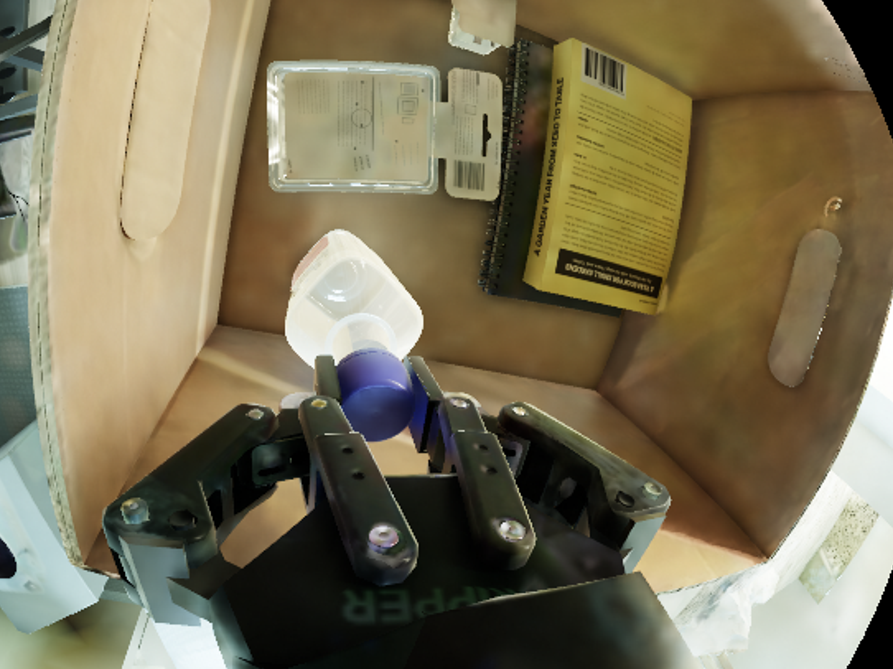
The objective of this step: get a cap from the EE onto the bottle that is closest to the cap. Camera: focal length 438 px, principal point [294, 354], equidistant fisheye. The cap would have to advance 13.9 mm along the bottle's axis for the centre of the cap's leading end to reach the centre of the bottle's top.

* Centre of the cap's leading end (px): [368, 378]
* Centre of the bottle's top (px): [365, 365]
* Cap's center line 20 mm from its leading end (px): [375, 411]
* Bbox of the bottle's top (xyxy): [338, 339, 392, 389]
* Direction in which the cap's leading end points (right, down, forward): [0.02, -0.52, 0.85]
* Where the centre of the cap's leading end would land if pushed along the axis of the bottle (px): [364, 364]

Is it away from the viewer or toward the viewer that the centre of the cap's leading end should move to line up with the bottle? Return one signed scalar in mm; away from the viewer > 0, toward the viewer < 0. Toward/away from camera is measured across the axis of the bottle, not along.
1

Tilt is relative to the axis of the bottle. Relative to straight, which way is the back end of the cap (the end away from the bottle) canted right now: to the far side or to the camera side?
Far side

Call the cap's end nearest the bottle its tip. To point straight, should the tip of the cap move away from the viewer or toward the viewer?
away

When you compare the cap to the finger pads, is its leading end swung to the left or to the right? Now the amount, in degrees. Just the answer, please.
0°
